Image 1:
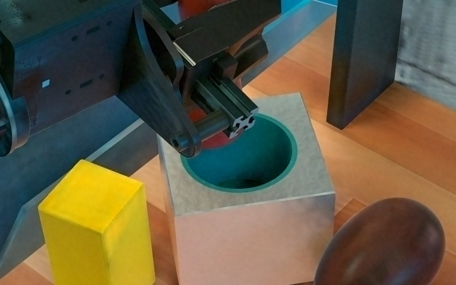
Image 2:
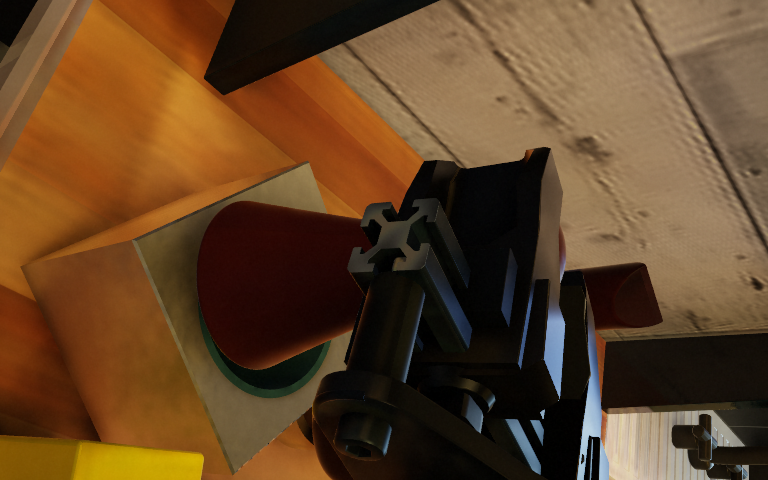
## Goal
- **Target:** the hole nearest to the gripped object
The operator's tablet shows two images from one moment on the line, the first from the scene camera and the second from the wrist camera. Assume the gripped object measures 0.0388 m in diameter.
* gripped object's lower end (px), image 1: (198, 114)
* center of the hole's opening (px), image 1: (238, 150)
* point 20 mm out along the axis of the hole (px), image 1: (237, 113)
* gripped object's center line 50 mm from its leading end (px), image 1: (218, 18)
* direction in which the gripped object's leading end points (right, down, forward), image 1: [-0.17, 0.69, 0.71]
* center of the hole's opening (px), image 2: (272, 305)
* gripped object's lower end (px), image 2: (251, 284)
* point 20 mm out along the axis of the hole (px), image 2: (329, 298)
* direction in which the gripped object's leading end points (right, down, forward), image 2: [-0.89, 0.13, 0.45]
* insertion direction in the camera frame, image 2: [-0.78, 0.14, 0.61]
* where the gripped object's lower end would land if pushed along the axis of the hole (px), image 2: (218, 289)
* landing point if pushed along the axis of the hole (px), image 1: (199, 136)
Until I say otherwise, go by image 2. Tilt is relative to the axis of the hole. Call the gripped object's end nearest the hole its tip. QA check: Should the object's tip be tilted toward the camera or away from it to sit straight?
The tip should be tilted 11° away from the camera.
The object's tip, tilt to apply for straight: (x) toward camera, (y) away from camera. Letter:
y
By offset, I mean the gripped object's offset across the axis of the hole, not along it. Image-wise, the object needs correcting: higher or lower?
Lower
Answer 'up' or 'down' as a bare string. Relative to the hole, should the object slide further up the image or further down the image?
down
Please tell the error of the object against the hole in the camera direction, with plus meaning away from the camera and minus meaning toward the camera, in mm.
-17 mm
